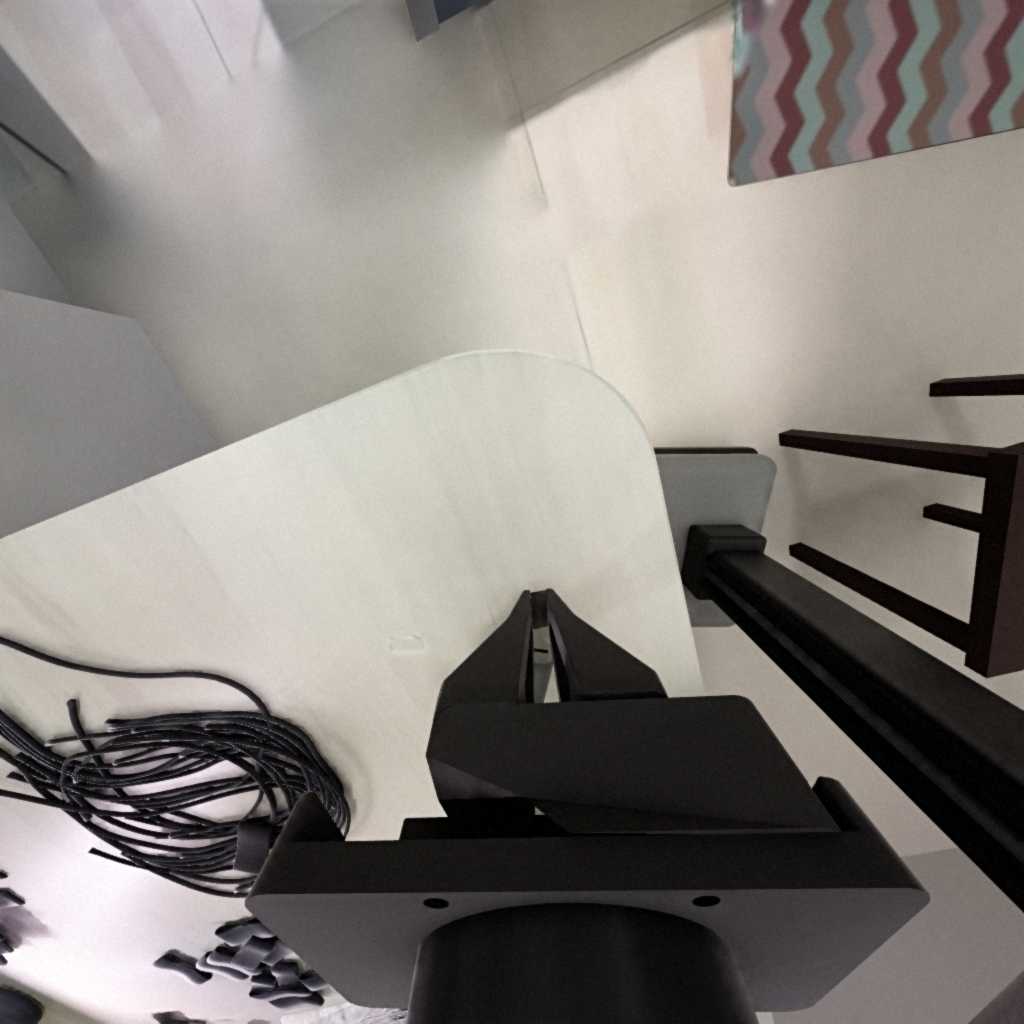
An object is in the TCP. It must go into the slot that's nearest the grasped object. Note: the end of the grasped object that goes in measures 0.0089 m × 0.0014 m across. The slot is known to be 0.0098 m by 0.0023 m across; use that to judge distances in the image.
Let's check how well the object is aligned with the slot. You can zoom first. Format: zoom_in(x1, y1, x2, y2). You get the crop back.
zoom_in(480, 590, 600, 710)
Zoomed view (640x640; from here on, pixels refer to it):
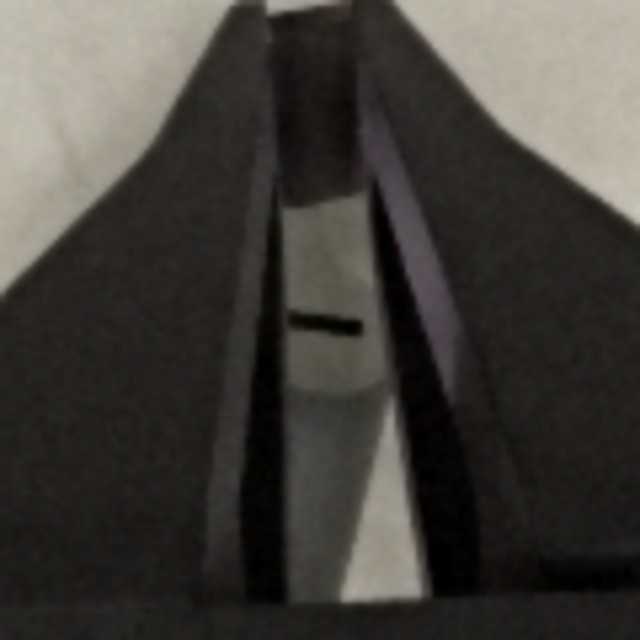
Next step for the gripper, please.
Swing the object's rear end 14° to the right and 5° further from the camera, pivoting on its leading end. Turn it 9° clockwise, as seen from its rear end. Shift the object 2 mm to the right and 3 mm further from the camera. Then guide it straight in.
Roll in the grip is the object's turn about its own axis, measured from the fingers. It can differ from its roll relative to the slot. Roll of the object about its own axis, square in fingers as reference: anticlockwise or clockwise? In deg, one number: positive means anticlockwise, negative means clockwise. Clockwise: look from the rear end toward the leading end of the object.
9
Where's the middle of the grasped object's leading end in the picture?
(323, 198)
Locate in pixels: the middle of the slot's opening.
(313, 322)
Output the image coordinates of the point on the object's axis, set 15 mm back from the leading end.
(311, 61)
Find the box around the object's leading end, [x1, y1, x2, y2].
[277, 185, 370, 212]
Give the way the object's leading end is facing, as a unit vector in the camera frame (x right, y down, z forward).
[0.11, 0.93, 0.35]
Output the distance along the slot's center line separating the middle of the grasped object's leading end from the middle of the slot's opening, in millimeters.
16
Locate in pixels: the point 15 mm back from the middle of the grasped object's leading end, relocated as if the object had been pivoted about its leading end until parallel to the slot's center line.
(354, 59)
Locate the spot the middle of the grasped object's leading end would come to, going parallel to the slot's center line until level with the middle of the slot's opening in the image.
(292, 337)
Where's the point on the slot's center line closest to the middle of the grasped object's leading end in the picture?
(344, 184)
